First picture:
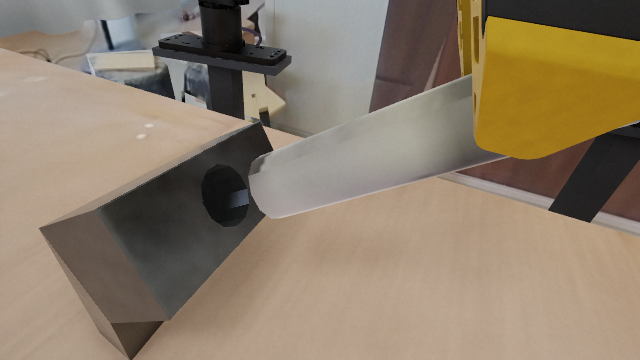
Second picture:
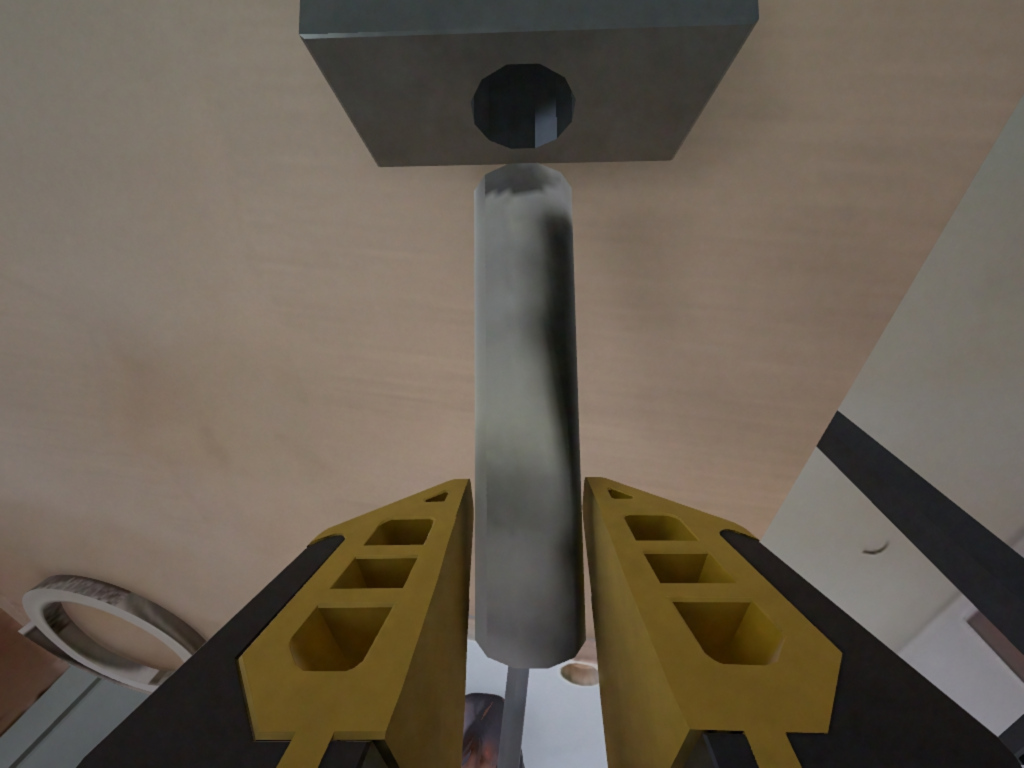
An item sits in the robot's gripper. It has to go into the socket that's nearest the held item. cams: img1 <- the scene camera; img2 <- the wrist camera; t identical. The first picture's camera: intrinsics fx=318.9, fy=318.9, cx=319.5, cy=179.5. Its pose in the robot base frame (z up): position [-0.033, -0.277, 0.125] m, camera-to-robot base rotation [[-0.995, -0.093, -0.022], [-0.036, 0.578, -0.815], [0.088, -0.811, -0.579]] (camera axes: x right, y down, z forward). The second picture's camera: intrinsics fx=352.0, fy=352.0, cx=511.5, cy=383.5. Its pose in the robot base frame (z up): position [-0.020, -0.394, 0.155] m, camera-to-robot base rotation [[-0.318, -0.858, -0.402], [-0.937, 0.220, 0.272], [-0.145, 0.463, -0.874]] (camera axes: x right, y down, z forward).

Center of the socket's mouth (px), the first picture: [227, 195]
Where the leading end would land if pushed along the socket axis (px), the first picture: [228, 198]
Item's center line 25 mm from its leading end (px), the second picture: [522, 282]
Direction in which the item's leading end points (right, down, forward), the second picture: [0.00, -0.99, 0.11]
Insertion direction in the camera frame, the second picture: [0.00, -1.00, 0.06]
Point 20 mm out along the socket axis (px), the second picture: [523, 181]

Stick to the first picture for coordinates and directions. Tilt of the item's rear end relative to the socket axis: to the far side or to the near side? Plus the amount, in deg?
Near side, 1.2 deg
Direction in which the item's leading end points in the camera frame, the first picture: [-0.85, 0.26, 0.46]
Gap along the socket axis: 23.4 mm
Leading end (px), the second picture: [522, 196]
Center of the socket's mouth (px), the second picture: [523, 112]
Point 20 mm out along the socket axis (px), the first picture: [262, 185]
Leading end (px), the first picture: [270, 187]
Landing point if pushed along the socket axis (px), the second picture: [522, 116]
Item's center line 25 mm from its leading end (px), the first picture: [322, 170]

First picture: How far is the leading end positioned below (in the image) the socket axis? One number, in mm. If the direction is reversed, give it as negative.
1.6

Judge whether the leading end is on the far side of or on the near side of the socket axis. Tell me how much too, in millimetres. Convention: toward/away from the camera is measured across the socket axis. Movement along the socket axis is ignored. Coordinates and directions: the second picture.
Far side, 1.6 mm

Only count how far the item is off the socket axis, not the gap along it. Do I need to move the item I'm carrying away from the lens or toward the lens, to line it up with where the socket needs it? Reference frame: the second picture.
I need to move it toward the lens.
